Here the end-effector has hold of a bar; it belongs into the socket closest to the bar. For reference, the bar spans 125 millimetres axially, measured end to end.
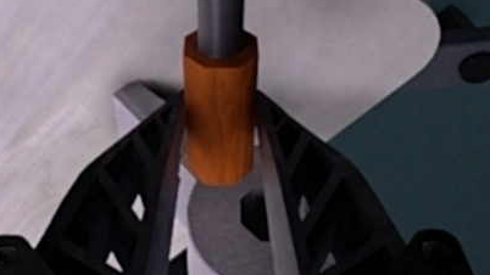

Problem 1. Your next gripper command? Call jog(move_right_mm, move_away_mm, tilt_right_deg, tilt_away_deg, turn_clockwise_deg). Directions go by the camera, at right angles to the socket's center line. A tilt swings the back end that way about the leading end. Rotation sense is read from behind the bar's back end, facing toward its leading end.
jog(15.7, 3.6, 1, -4, 0)
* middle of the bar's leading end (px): (220, 160)
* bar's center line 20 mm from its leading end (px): (220, 105)
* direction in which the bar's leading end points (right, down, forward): [-0.01, 0.82, 0.58]
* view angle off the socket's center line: 33°
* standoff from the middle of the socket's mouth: 27.3 mm
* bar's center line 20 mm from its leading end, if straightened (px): (221, 109)
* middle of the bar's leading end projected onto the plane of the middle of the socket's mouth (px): (219, 217)
